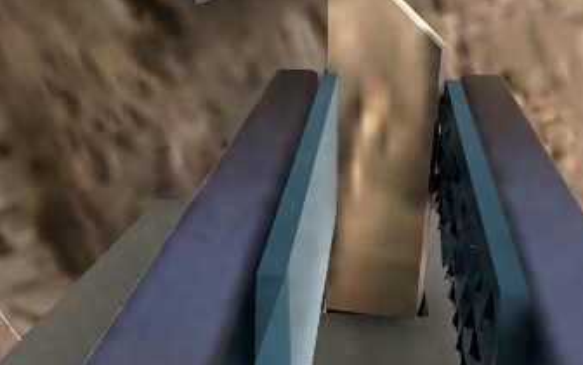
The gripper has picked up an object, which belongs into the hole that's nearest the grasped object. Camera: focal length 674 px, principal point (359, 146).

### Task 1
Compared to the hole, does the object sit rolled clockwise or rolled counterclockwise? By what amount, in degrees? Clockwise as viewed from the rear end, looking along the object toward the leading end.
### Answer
clockwise, 12.7 degrees

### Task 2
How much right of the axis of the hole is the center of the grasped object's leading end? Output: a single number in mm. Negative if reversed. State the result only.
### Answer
0

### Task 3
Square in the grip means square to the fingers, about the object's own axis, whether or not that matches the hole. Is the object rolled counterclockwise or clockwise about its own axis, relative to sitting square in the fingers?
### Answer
clockwise

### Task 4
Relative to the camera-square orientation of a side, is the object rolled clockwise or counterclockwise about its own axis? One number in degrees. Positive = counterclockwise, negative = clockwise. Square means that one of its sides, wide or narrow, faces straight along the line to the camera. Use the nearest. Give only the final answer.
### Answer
-11.2

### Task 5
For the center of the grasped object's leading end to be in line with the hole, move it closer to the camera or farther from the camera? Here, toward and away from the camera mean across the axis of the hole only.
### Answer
farther

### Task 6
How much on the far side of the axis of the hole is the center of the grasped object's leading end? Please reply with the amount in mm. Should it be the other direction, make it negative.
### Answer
-3

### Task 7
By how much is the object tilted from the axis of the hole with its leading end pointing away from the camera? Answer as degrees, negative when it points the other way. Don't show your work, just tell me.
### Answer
-0.2

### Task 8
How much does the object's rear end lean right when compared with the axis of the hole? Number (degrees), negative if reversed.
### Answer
0.4

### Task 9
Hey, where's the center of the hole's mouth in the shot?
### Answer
(375, 301)

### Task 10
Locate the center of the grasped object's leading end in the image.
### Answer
(374, 304)

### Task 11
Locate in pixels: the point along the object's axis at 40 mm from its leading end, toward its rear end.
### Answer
(387, 39)

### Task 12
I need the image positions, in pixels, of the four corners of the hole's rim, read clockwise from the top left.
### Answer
(326, 287), (424, 291), (428, 317), (323, 313)

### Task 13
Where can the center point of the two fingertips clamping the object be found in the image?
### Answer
(386, 136)

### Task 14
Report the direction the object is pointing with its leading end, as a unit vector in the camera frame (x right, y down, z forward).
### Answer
[-0.04, 0.97, 0.24]

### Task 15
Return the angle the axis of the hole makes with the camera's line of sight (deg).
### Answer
63.2 degrees

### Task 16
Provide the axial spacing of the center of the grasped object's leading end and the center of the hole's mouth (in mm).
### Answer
1 mm

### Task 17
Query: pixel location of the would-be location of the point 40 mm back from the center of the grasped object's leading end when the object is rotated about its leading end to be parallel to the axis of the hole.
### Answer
(385, 39)

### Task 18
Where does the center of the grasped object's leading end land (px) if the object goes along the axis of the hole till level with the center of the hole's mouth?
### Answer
(374, 312)
